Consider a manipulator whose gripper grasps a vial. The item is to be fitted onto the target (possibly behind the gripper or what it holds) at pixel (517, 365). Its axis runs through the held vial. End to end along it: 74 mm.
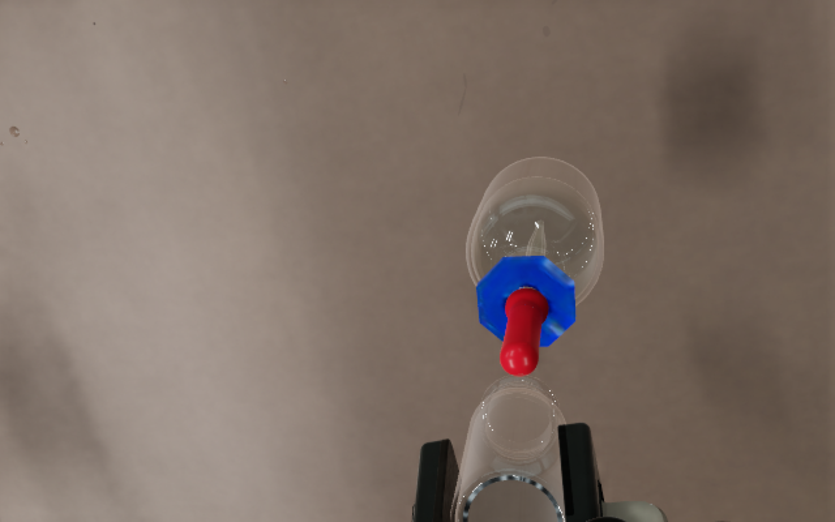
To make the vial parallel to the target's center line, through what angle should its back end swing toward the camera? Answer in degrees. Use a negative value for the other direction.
-13
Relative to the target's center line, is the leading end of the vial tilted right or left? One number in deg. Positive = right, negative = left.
-1
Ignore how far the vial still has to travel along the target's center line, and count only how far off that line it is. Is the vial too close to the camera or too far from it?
Too close
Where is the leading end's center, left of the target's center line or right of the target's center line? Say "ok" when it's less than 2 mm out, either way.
Right
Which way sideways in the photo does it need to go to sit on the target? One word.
left
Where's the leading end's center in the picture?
(519, 411)
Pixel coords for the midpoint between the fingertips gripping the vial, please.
(512, 467)
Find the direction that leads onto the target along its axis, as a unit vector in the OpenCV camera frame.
[0.18, -0.39, 0.90]
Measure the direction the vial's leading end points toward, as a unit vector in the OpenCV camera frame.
[0.13, -0.17, 0.98]
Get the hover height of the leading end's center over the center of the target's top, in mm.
30.0 mm
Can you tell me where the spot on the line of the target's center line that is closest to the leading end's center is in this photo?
(509, 416)
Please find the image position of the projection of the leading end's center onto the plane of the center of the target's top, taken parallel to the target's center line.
(526, 361)
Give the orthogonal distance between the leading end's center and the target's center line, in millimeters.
3.4 mm
